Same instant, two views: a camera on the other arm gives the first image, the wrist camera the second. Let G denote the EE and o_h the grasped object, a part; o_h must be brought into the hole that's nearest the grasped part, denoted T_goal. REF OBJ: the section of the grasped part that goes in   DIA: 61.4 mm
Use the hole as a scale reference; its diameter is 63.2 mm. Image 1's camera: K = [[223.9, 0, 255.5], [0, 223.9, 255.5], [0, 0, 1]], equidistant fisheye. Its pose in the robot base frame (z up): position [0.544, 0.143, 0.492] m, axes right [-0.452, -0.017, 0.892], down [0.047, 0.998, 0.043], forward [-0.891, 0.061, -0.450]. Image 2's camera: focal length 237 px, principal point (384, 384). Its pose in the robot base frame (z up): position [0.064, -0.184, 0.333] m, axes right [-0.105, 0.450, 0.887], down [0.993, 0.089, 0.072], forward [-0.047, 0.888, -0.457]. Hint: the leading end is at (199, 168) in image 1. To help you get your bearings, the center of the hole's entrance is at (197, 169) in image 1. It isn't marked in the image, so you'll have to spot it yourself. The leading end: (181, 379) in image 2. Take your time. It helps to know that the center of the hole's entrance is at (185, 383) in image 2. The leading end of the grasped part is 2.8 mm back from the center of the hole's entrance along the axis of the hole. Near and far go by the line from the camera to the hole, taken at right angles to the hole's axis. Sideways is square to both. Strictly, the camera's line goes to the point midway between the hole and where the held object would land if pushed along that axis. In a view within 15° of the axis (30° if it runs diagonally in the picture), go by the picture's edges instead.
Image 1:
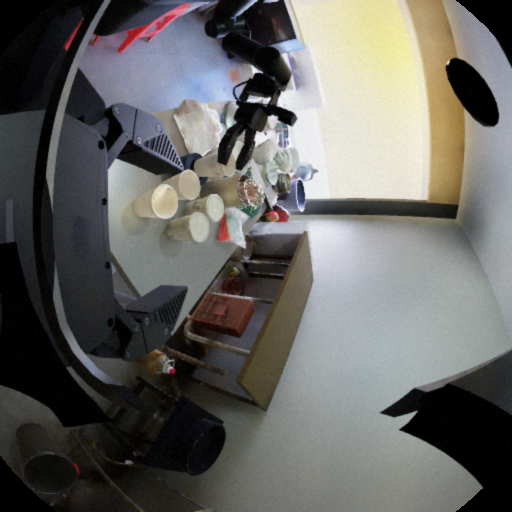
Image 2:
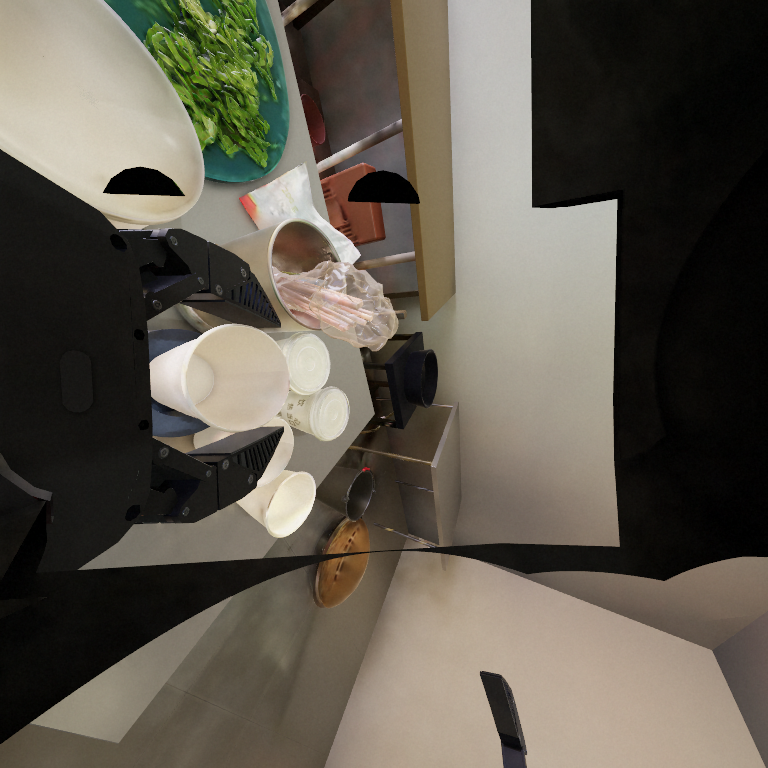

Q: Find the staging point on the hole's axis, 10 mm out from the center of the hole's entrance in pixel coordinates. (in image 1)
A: (200, 168)
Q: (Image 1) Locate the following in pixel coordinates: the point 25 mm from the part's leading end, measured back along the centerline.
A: (206, 166)
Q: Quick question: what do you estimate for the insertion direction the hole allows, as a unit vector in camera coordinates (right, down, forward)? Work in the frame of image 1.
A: [-0.89, -0.04, 0.45]
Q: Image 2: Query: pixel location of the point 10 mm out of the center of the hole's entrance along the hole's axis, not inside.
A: (190, 384)
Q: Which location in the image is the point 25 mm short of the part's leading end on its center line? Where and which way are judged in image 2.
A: (195, 379)
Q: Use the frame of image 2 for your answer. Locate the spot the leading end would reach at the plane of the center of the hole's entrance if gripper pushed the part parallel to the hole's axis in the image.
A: (179, 379)
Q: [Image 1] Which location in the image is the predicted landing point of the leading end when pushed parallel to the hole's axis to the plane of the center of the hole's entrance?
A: (198, 168)
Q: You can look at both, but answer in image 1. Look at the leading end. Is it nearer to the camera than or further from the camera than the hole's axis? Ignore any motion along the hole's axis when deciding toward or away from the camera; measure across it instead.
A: Further
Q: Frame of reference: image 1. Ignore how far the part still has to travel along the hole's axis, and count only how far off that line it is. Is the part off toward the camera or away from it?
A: away
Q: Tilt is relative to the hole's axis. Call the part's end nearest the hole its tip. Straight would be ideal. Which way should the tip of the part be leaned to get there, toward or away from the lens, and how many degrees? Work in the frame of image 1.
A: Away from the lens, 4°
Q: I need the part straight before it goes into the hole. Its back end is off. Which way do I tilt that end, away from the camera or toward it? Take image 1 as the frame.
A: Toward the camera.
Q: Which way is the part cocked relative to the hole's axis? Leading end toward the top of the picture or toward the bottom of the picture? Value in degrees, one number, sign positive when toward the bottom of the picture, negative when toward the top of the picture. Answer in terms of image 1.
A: -1
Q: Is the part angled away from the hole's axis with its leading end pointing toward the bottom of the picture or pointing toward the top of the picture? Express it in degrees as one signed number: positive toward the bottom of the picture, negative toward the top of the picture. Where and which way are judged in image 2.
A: 4
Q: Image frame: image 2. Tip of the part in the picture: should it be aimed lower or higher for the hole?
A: higher
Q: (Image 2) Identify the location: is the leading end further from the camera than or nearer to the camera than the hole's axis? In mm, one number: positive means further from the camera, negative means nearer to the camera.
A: -5.0
